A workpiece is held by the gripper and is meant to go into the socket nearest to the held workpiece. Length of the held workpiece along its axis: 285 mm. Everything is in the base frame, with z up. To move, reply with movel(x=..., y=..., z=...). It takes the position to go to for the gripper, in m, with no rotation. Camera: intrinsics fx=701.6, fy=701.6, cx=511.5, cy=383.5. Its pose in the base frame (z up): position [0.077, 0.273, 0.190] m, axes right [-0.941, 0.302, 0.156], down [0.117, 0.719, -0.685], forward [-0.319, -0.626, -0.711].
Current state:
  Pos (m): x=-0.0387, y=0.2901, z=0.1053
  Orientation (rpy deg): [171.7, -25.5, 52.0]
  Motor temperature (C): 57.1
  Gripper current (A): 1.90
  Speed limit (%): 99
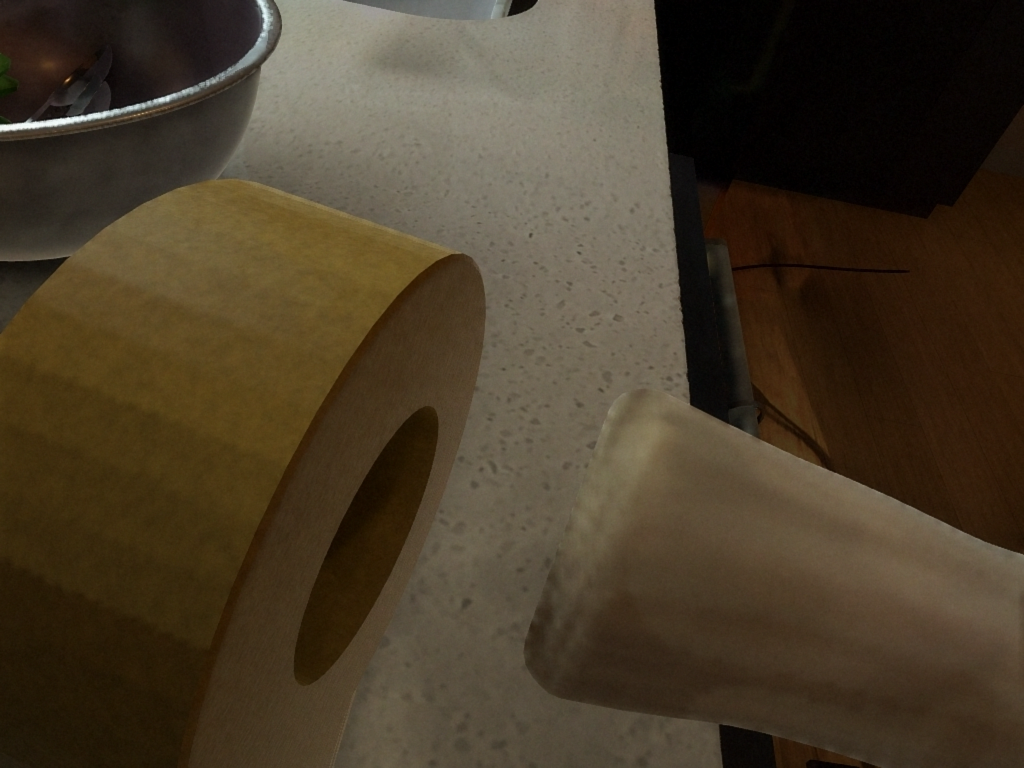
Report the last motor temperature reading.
57.1 C
